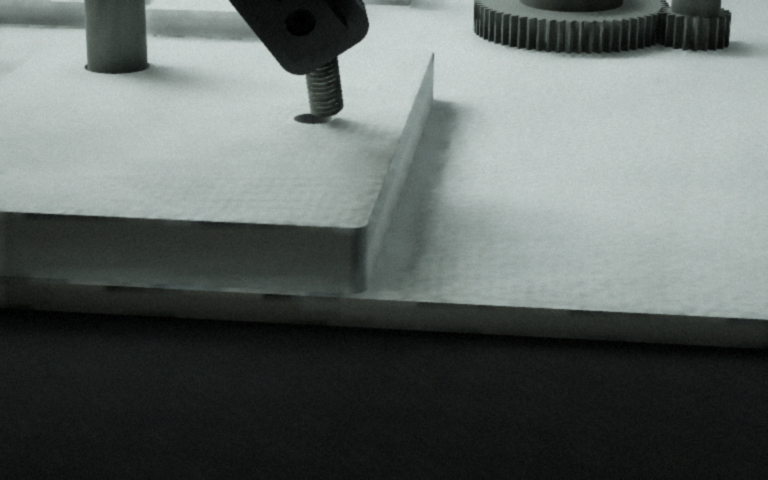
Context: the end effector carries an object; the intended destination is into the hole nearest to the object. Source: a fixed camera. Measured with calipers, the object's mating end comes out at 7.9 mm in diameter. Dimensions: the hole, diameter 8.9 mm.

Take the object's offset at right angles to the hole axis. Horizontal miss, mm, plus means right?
3.2 mm

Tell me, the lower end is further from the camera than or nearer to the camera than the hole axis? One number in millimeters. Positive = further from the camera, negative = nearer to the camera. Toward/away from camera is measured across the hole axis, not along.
-1.3

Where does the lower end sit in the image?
[327, 108]

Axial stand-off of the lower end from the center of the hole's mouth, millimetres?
2.6 mm

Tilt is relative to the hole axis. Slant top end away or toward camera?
away

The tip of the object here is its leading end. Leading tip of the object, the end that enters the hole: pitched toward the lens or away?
Away

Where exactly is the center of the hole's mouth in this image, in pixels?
[313, 118]

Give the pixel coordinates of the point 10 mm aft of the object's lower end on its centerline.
[322, 71]

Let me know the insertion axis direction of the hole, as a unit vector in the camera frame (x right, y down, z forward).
[-0.01, 0.94, 0.34]

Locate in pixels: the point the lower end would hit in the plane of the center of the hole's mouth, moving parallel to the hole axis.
[327, 119]

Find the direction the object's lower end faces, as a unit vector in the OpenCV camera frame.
[0.09, 0.81, 0.57]

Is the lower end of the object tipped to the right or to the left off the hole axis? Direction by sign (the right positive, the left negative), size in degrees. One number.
6.5

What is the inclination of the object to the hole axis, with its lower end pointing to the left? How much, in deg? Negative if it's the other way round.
-6.5

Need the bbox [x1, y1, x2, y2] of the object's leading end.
[310, 100, 344, 117]

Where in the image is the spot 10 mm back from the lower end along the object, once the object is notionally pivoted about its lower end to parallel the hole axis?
[326, 66]
